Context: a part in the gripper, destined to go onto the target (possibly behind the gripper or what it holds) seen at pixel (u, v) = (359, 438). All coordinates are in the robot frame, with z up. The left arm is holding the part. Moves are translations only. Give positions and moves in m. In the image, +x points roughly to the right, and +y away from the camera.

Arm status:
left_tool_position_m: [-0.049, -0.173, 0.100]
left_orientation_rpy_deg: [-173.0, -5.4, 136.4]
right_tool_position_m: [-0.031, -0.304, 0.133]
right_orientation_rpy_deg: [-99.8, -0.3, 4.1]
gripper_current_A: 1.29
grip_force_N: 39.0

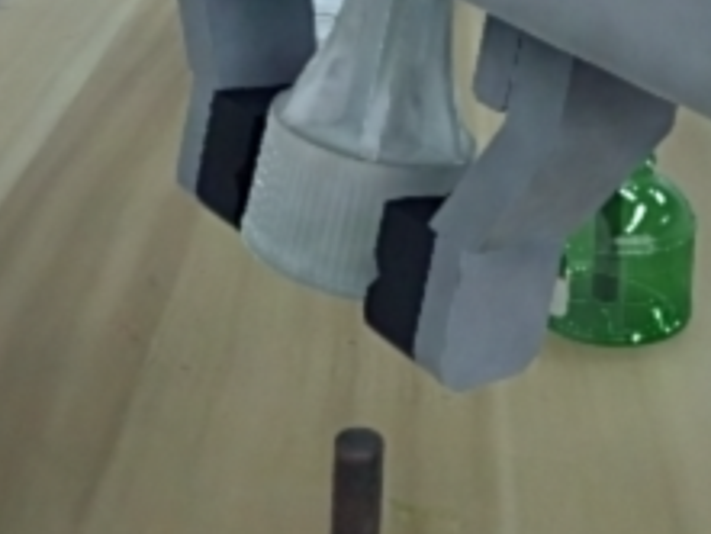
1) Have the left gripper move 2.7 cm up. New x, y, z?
[-0.049, -0.173, 0.127]

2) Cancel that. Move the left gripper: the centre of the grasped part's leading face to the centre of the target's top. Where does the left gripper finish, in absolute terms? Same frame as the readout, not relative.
[-0.047, -0.169, 0.073]

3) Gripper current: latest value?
1.29 A
